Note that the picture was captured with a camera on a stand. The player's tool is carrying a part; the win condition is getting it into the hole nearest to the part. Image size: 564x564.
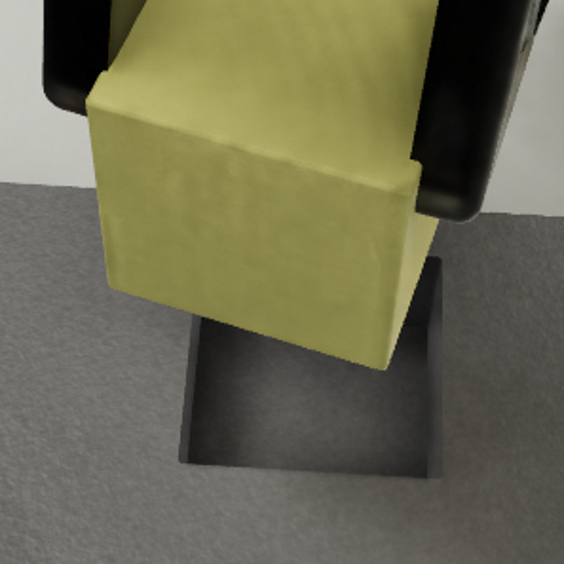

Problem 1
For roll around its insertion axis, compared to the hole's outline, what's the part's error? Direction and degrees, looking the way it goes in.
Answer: Clockwise 15.8°
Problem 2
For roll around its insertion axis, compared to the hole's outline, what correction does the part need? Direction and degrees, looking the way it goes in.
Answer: Counterclockwise 15.8°
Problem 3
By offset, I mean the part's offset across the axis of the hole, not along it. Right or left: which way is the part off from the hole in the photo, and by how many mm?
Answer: Left, 4 mm
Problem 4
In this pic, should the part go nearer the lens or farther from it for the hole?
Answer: Farther
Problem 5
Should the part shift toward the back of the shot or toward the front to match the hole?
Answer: Toward the back
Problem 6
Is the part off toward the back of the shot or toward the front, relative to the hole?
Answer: Toward the front
